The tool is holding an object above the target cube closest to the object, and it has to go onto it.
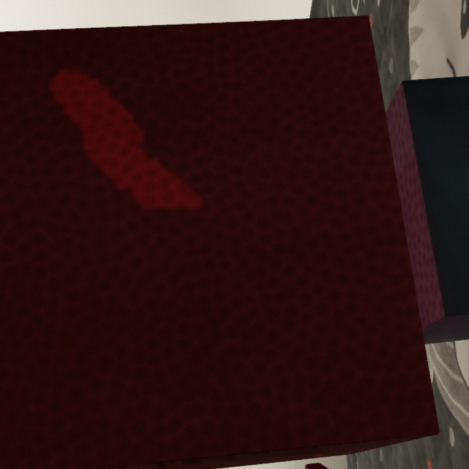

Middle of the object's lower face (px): (360, 269)
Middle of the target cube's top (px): (389, 230)
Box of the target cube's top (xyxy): [352, 79, 445, 350]
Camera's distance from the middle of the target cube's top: 18.6 cm
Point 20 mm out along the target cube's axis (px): (318, 237)
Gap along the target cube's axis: 6.5 mm
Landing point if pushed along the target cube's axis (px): (381, 267)
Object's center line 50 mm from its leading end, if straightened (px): (188, 286)
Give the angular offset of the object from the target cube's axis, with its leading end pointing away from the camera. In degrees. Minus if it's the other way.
-1.3
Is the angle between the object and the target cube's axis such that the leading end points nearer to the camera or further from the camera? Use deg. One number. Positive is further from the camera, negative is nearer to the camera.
-1.3
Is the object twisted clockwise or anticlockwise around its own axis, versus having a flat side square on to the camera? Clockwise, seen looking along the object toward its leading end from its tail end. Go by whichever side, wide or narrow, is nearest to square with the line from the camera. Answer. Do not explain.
Anticlockwise
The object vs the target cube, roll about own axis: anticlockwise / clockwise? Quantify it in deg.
Anticlockwise, 4.0 deg
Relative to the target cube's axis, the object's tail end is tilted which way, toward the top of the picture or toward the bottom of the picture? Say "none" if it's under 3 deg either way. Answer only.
none
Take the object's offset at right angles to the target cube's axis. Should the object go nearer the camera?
Yes
